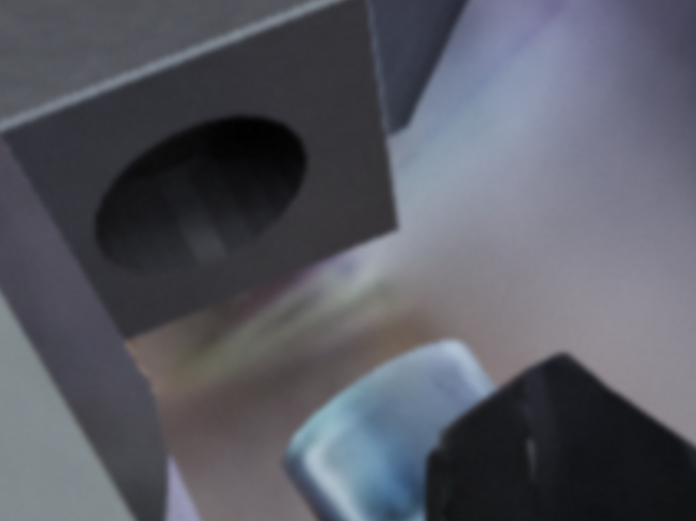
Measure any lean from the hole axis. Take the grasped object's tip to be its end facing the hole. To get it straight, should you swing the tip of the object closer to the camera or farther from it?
farther
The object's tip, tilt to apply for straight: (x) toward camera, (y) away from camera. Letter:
y
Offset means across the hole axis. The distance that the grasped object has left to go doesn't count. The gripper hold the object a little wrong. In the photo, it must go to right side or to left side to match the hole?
Left side
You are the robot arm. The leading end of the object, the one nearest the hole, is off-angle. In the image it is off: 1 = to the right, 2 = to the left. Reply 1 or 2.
2
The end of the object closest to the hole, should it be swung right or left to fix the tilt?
It should be swung right.
